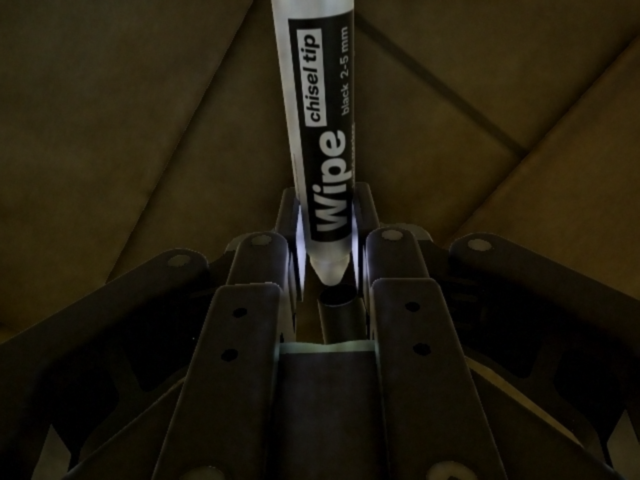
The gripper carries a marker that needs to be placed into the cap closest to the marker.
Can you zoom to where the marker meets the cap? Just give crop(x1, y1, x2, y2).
crop(250, 130, 440, 320)
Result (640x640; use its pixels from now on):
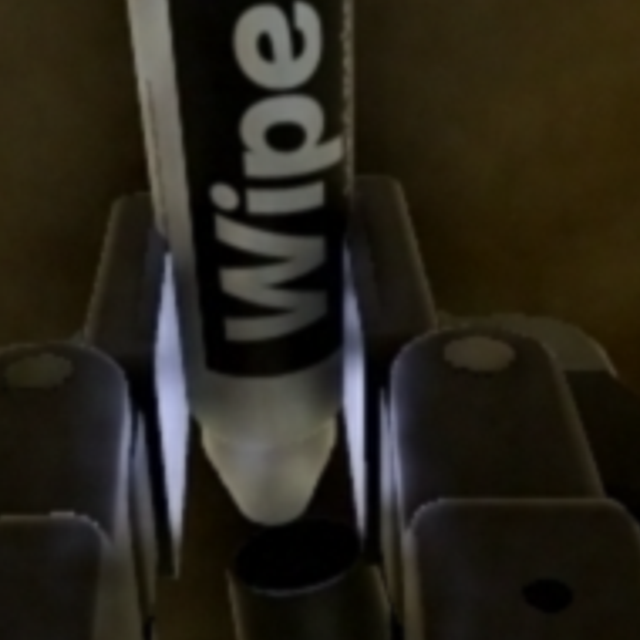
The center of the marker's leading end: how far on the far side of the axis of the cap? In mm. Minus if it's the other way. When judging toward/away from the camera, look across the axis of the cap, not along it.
5
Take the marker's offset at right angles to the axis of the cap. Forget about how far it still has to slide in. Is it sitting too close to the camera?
No
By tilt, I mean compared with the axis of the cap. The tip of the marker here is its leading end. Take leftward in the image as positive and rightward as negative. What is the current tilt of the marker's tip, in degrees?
6°
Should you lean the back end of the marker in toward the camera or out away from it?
away
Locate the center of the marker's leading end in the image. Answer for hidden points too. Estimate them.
(273, 498)
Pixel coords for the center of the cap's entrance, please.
(297, 553)
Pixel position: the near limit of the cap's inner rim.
(305, 588)
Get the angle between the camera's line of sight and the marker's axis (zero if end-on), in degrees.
43 degrees
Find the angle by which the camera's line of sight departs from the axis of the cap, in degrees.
59 degrees
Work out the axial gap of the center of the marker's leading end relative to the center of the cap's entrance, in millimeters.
5 mm
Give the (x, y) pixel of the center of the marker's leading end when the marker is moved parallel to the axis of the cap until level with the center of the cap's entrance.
(281, 535)
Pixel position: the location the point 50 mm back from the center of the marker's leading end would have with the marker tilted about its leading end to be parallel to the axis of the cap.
(173, 64)
